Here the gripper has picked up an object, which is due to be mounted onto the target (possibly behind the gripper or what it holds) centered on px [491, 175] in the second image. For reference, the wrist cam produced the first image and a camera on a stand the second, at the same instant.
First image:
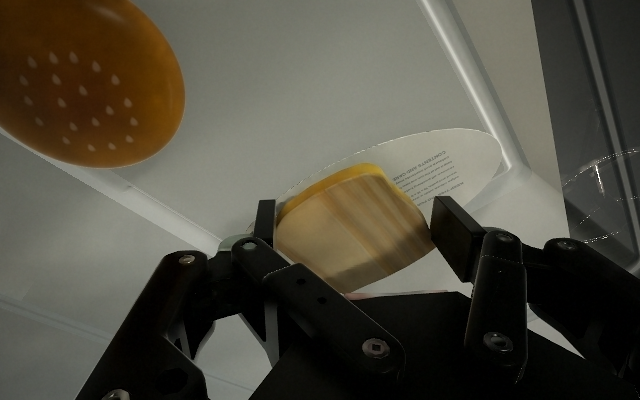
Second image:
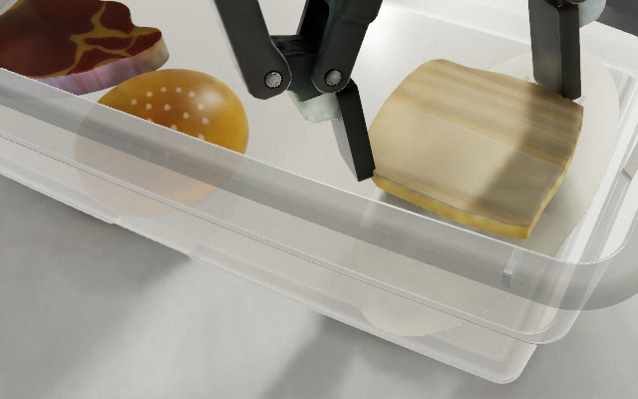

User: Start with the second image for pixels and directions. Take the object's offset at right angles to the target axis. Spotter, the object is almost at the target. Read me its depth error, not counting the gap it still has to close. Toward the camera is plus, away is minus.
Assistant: -0.9 mm
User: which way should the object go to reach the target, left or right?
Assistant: right
